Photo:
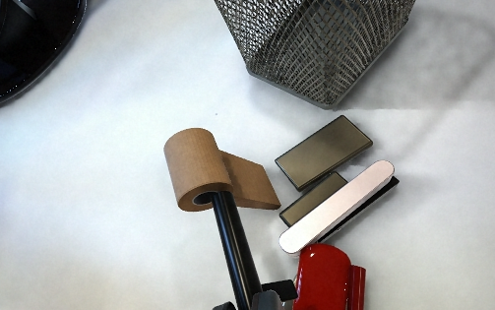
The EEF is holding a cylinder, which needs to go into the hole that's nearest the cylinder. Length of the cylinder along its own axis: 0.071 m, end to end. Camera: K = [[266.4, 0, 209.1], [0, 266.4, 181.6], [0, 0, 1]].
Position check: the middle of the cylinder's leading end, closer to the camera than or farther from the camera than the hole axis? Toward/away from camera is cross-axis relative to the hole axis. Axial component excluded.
Closer
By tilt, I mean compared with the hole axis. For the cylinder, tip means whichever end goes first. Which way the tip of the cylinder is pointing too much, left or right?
It points too much to the right.
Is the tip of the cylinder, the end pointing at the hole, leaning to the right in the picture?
Yes
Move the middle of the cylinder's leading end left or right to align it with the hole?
Left
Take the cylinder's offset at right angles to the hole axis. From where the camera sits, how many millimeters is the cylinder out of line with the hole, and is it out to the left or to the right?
6 mm, to the right
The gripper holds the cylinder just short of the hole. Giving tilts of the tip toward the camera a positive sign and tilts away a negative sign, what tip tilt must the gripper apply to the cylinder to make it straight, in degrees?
+5°
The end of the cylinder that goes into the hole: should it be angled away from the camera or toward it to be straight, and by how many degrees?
Toward the camera, 5°
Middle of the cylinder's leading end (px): (221, 196)
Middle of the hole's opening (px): (206, 198)
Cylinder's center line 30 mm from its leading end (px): (243, 273)
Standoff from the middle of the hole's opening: 3 mm
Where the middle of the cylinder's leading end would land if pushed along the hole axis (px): (219, 189)
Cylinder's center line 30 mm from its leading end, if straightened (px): (249, 273)
